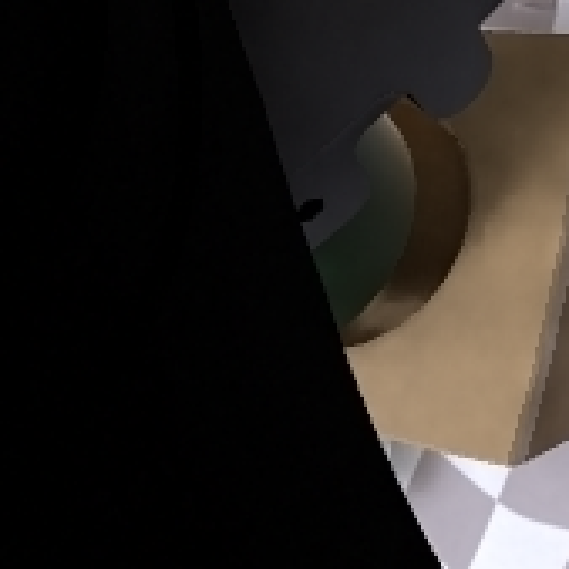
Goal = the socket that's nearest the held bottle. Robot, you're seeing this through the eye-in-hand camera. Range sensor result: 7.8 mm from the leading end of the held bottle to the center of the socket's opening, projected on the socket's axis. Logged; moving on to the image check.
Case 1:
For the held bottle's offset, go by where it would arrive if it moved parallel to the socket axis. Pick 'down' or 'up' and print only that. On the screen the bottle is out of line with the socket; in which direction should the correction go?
up
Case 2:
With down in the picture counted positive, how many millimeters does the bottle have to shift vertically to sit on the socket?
-3.7 mm
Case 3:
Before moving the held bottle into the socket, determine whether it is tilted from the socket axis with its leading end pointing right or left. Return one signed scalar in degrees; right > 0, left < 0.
6
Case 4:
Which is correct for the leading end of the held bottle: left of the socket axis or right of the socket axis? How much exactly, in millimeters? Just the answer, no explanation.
10.2 mm left
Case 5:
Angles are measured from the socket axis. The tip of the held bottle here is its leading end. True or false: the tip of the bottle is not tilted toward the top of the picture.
True
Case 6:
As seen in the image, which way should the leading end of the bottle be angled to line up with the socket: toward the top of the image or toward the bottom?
top
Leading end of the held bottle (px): (275, 217)
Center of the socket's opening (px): (325, 205)
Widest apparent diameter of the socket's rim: 292 px
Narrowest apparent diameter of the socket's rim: 255 px
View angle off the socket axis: 28 deg
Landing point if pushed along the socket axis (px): (288, 226)
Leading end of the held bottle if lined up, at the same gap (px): (314, 196)
